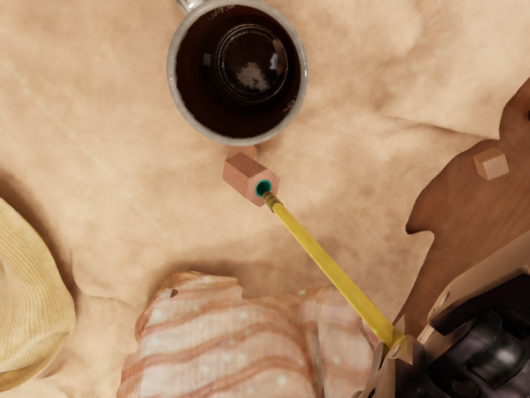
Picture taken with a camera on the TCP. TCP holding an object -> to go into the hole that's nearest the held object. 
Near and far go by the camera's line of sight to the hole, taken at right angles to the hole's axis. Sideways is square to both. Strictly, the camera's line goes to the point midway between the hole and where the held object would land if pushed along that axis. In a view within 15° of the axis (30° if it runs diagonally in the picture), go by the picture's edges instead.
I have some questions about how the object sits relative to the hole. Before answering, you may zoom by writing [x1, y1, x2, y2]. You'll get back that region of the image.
[220, 140, 320, 240]
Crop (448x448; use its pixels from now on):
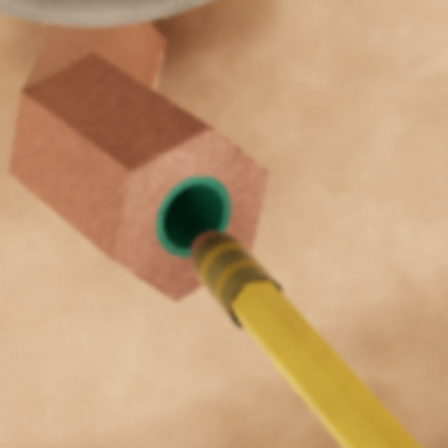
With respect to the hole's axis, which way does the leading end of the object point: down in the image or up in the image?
up
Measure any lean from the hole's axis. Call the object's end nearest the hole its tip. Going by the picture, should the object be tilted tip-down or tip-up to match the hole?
tip-down
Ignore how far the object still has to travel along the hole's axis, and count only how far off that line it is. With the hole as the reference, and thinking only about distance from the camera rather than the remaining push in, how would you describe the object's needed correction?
Further from the camera
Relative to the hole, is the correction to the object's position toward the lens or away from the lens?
Away from the lens
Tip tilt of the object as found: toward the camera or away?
As found, the tip is tilted 6° away from the camera.
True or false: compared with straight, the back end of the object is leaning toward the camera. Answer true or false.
true
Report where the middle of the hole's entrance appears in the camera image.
(193, 216)
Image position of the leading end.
(208, 247)
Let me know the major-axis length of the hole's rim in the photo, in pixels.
70 px
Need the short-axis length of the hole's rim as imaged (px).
55 px
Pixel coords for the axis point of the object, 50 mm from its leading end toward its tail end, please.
(365, 429)
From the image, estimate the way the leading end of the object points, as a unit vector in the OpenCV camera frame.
[-0.36, -0.43, 0.83]
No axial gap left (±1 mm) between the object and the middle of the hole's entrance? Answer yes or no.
no
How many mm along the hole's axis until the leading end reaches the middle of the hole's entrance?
9.8 mm
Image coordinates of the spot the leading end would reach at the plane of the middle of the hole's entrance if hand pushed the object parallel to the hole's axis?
(174, 222)
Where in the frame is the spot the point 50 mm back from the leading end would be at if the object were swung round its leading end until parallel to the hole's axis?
(421, 408)
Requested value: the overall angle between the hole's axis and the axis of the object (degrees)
9°
